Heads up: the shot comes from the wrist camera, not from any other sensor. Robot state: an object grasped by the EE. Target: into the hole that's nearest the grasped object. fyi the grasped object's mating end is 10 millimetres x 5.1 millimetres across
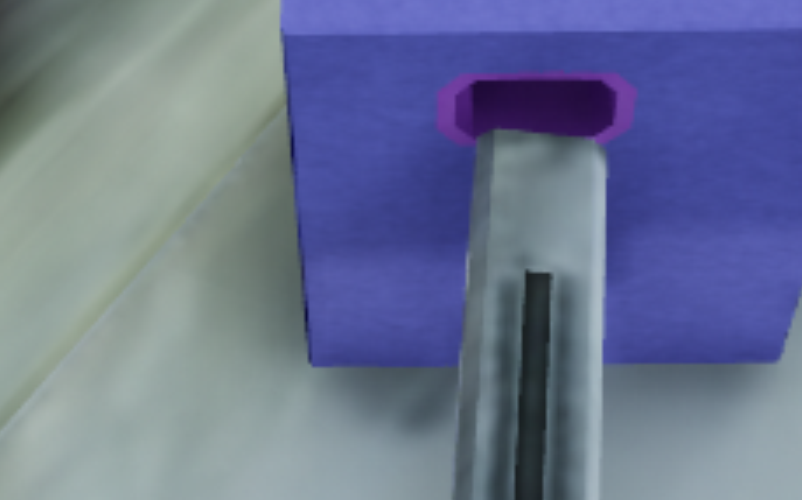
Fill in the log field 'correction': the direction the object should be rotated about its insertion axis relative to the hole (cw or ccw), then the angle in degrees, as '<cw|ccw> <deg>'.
ccw 4.7
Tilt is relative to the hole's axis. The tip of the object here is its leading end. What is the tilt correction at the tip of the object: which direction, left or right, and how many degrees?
Left, 4.6°
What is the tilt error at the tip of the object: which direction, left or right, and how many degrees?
Right, 4.6°
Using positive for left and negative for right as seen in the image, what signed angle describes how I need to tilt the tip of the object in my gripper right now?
4.6°
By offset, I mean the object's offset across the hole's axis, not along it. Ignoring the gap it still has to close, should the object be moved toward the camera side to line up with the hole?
No
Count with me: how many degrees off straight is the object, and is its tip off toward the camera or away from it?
3.8 degrees, away from the camera.
